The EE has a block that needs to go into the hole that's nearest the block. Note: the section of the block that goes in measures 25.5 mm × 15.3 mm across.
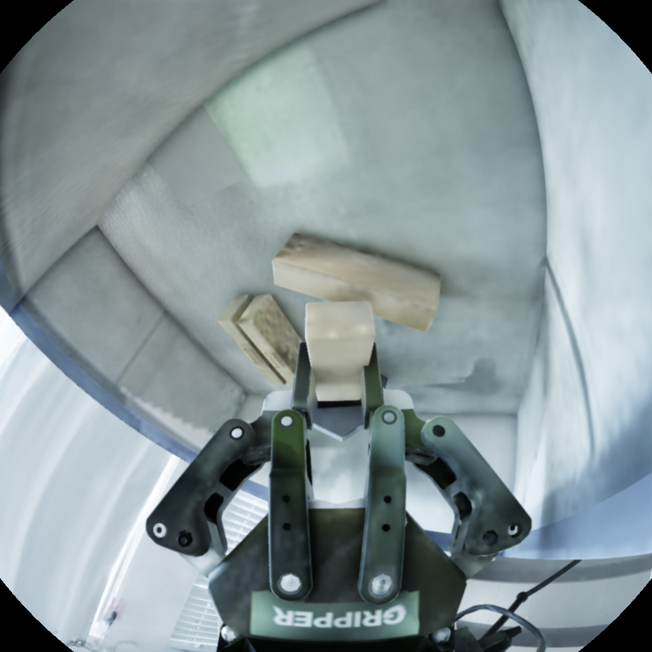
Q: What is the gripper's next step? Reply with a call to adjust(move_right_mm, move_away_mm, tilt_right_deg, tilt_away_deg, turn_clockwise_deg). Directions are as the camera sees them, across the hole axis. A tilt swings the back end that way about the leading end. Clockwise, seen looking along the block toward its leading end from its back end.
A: adjust(0.3, 0.4, 0, -4, -2)
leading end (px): (338, 389)
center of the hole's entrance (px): (339, 390)
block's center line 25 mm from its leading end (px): (337, 372)
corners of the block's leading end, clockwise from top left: (317, 377), (359, 376), (360, 400), (317, 401)
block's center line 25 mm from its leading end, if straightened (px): (337, 375)
